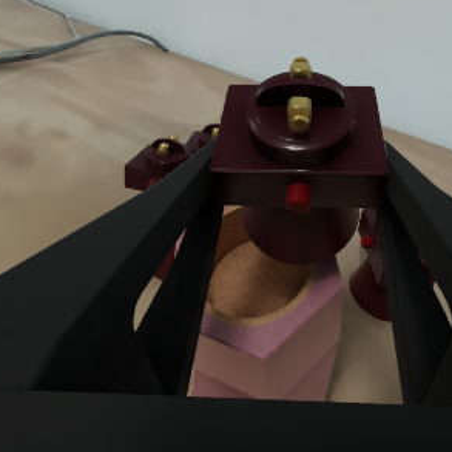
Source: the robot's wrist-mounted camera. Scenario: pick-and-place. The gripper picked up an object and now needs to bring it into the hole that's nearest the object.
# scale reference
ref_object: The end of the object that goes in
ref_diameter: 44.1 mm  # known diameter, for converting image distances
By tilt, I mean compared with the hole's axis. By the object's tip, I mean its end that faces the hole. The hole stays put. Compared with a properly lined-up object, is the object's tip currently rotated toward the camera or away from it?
The tip is rotated 8° away from the camera.

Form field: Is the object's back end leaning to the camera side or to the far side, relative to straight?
The back end leans 8° to the camera side.

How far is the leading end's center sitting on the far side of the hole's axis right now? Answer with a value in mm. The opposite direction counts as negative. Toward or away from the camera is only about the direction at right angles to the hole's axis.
7.4

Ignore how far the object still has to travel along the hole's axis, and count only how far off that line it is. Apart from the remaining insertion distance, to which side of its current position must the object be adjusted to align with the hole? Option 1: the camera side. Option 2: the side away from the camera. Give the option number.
1

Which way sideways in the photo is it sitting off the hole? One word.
right

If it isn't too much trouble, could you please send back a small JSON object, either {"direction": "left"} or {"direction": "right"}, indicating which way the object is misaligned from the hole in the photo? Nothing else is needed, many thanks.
{"direction": "right"}

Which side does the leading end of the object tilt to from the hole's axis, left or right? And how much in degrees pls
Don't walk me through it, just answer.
0 deg

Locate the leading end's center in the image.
(300, 204)

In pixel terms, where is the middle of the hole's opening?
(254, 254)

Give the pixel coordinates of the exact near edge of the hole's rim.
(257, 317)

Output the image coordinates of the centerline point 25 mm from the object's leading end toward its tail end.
(300, 167)

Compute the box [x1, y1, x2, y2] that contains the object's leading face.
[242, 156, 359, 265]

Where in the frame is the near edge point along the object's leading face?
(310, 265)

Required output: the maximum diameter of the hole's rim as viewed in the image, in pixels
123

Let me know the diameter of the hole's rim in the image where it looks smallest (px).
109

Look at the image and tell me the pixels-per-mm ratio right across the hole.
2.7

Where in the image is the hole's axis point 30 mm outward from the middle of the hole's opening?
(245, 205)

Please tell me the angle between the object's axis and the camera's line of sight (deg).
29

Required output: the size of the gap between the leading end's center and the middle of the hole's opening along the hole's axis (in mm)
15.7

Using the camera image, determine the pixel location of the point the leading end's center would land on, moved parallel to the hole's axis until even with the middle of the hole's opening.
(301, 229)

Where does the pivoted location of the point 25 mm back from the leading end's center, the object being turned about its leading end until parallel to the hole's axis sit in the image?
(298, 158)
